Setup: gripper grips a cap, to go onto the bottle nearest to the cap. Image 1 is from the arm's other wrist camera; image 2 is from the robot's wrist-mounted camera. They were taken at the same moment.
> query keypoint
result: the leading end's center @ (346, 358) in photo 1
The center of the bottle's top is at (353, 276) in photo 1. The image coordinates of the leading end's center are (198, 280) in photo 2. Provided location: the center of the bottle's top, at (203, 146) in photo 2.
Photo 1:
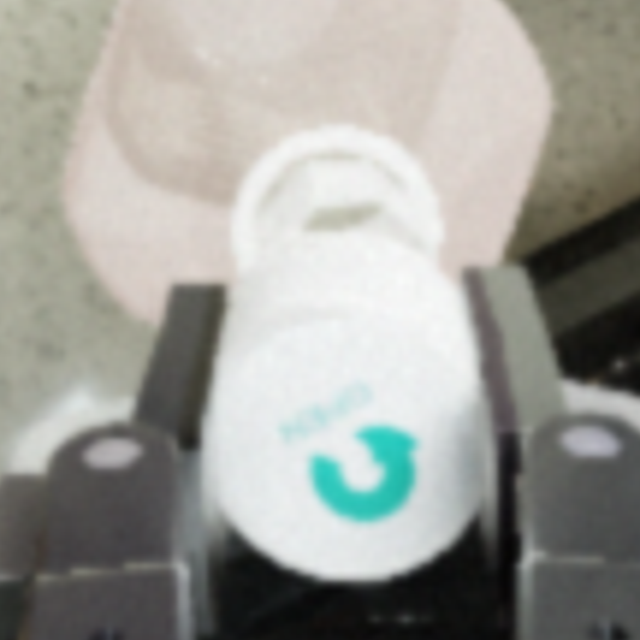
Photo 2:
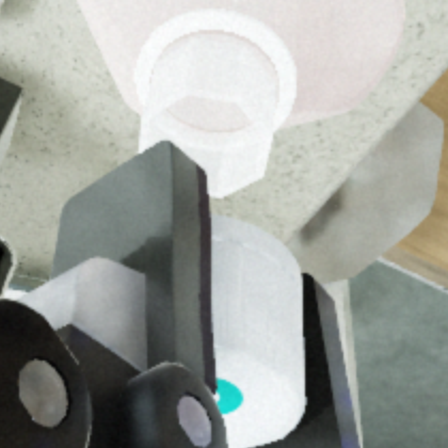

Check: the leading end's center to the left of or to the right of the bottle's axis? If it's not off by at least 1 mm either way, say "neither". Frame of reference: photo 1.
Left

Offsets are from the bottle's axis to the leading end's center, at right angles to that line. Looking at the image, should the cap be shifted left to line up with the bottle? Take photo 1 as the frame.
No

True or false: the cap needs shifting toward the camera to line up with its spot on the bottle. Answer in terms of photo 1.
False

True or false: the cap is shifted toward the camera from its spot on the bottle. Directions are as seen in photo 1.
True

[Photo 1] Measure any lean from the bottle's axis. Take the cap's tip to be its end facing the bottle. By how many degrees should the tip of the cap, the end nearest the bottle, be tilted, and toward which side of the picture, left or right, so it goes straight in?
5° to the left

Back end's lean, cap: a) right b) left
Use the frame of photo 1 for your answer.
b

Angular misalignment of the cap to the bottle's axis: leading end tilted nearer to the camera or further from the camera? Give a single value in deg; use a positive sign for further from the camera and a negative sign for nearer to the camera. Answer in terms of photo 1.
3
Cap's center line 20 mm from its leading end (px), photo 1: (349, 433)
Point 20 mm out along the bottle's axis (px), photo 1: (371, 333)
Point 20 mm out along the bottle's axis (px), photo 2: (192, 221)
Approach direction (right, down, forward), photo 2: [0.13, -0.63, 0.77]
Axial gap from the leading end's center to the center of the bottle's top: 29 mm
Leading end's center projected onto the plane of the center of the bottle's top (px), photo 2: (213, 163)
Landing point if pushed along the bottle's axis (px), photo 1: (324, 272)
